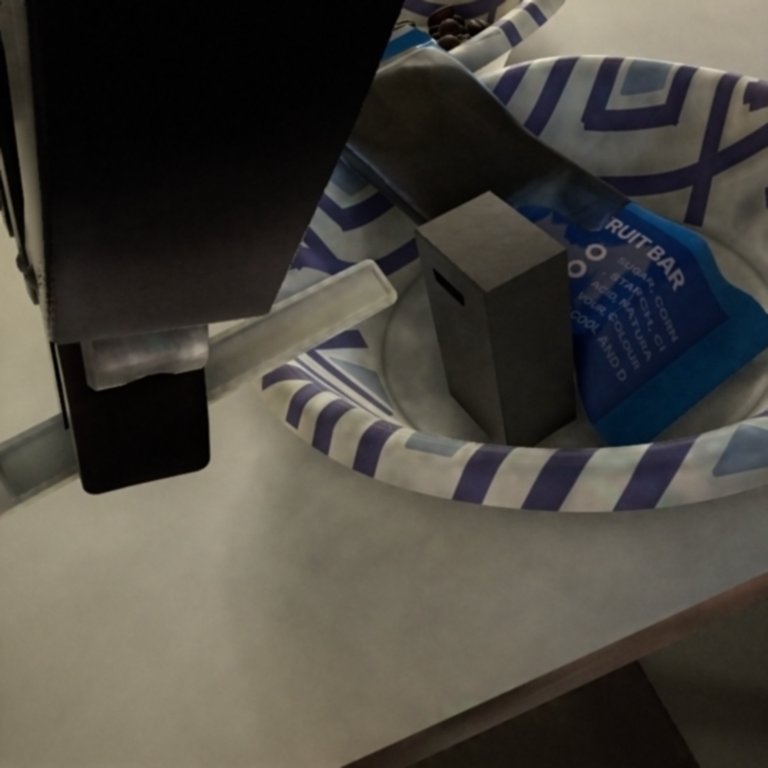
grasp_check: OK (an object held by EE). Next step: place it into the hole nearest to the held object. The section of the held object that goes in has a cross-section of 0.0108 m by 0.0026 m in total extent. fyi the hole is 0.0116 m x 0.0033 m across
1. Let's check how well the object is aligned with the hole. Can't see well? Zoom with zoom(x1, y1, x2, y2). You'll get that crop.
zoom(170, 140, 470, 440)
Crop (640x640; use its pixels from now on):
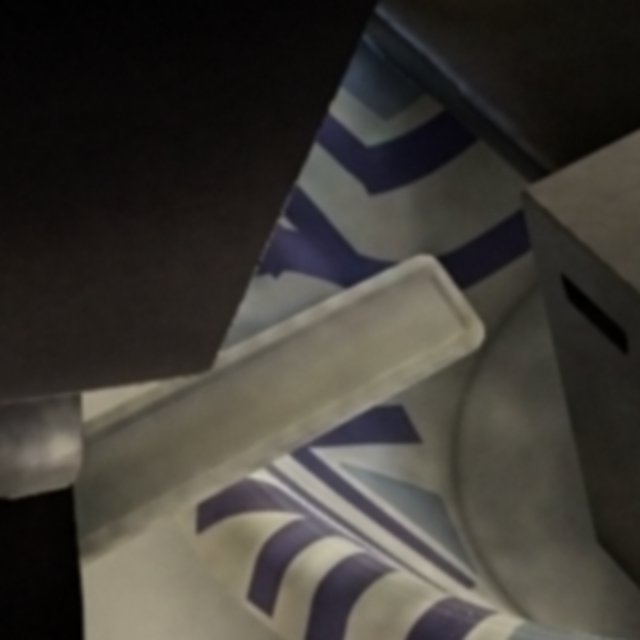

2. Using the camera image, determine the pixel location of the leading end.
(459, 296)

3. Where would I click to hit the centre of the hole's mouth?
(594, 314)

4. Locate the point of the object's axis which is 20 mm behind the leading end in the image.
(264, 402)

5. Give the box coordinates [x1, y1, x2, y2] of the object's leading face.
[428, 249, 491, 341]

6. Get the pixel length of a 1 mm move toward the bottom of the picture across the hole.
11.0

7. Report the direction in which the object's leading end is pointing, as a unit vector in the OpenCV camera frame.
[0.85, -0.48, 0.20]

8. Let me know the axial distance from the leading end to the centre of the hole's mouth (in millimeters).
10.9

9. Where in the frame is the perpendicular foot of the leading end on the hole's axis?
(493, 369)

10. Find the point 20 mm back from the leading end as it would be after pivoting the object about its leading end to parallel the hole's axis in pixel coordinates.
(262, 399)

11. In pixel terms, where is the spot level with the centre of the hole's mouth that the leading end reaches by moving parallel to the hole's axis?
(562, 243)

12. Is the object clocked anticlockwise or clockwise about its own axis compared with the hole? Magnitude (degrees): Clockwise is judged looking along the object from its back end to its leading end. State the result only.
23° clockwise

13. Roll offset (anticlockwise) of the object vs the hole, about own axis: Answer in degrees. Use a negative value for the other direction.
-23

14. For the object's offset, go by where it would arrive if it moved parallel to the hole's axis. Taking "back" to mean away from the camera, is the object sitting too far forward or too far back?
too far forward

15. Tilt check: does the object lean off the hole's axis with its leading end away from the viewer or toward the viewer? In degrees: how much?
0°

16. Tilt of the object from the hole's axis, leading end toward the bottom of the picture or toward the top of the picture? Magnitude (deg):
1° up

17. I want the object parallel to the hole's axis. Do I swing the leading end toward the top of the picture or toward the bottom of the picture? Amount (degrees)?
1° down

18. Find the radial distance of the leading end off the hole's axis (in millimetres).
7.2
